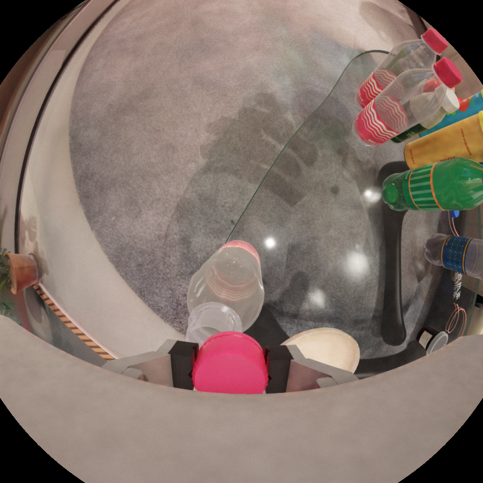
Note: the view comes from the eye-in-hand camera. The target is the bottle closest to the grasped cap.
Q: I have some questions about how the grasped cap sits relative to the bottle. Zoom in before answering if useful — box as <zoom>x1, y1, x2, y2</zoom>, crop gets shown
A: <zoom>170, 300, 340, 470</zoom>
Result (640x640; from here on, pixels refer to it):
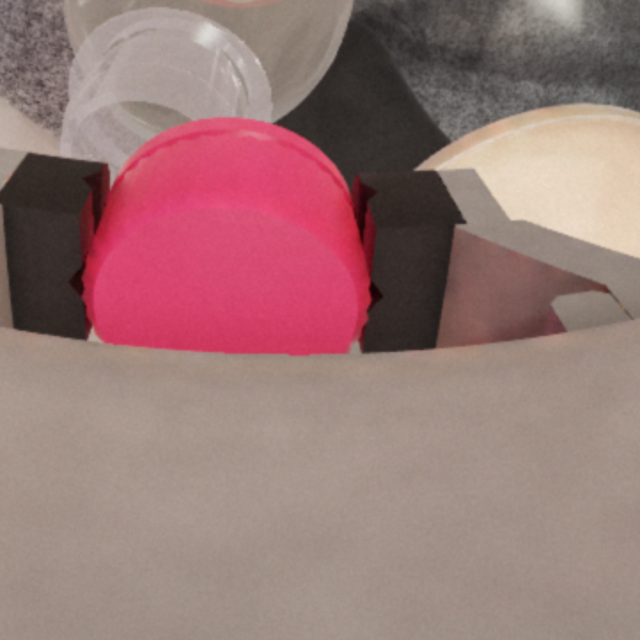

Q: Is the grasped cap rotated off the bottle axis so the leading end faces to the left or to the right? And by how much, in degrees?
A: Left, 1.6°

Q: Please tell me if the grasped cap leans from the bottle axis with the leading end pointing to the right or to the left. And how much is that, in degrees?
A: Left, 1.6°

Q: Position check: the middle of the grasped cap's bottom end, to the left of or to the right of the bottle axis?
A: Right

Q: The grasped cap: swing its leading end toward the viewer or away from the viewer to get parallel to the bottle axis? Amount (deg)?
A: Toward, 11.3°

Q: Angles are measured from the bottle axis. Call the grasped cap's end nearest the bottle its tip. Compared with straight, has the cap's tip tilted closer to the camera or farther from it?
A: Farther from the camera.
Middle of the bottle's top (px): x=146, y=165
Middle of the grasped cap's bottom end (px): x=230, y=226
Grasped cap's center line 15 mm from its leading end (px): x=226, y=293
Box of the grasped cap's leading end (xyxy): [107, 117, 354, 319]
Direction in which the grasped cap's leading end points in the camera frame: [-0.02, 0.07, 1.00]
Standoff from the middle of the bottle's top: 11 mm
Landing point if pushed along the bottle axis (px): x=238, y=176
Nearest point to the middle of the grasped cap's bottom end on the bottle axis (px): x=128, y=213
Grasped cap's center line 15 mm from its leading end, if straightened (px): x=216, y=310
